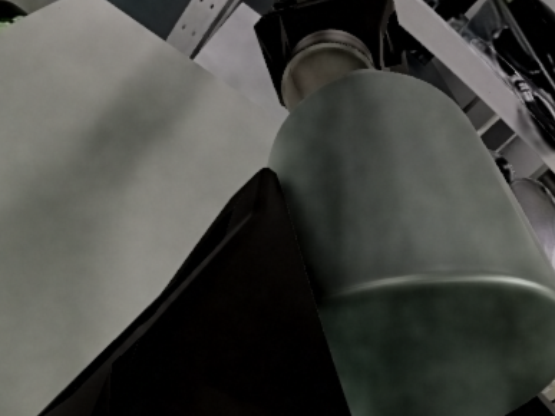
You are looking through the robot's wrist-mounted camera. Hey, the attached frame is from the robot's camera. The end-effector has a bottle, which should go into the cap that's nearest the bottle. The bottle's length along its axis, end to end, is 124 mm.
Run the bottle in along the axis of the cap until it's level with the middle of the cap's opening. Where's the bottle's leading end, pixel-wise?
(361, 80)

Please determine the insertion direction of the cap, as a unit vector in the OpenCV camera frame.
[-0.02, -0.52, 0.85]

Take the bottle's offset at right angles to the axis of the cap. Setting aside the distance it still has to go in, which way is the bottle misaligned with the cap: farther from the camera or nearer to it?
Nearer

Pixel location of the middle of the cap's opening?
(329, 89)

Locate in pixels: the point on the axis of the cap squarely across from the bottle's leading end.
(327, 125)

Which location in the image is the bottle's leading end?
(366, 114)

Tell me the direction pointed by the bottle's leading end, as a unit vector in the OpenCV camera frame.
[-0.03, -0.51, 0.86]

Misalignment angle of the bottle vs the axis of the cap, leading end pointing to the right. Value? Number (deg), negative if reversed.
-1

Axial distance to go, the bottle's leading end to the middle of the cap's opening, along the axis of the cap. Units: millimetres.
40.3 mm

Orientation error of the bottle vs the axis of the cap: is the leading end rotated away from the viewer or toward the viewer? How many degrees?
0°

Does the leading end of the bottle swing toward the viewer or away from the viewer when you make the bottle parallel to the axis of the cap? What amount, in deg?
0°

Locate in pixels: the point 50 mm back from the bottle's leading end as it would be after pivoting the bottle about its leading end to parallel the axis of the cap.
(374, 182)
